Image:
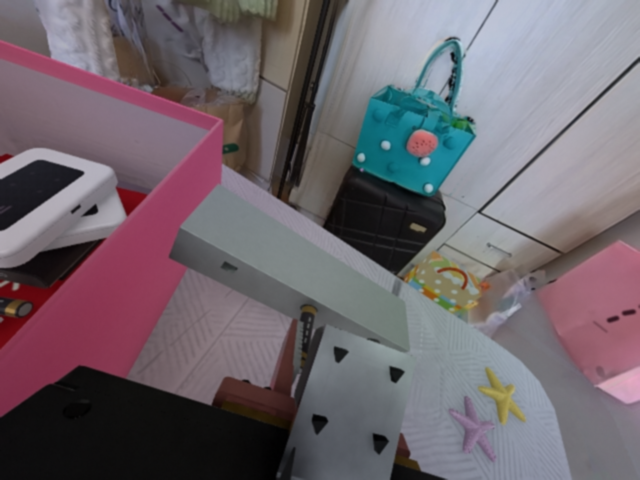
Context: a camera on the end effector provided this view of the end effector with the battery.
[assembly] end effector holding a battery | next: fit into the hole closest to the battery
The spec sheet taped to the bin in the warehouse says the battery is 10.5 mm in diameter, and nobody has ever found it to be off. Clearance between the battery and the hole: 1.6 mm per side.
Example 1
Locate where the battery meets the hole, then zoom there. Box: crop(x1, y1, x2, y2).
crop(250, 260, 350, 360)
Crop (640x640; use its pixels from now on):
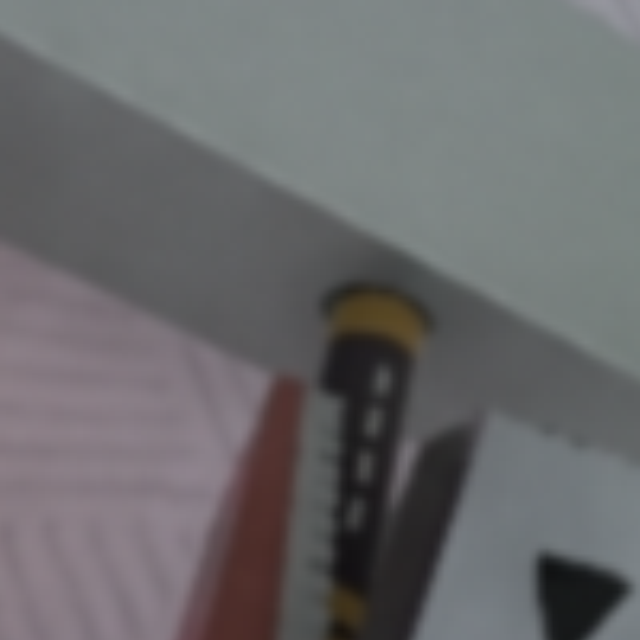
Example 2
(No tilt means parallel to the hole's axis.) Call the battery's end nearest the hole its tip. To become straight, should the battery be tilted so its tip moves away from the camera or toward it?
It should be tilted so its tip moves toward the camera.
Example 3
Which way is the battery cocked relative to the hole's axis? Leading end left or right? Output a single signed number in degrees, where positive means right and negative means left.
-0.1
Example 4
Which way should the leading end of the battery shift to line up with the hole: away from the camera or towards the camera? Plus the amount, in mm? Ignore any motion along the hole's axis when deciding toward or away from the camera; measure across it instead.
away, 5.0 mm
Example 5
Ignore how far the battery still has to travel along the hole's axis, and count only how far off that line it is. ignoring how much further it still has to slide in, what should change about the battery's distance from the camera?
make it farther
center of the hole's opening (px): (376, 315)
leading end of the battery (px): (380, 312)
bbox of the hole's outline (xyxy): [320, 284, 433, 345]
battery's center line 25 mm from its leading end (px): (336, 517)
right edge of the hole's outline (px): (433, 328)
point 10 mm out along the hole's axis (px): (359, 394)
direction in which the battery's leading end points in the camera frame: [0.15, -0.61, 0.78]
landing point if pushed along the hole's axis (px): (384, 295)
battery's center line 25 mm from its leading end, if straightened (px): (333, 529)
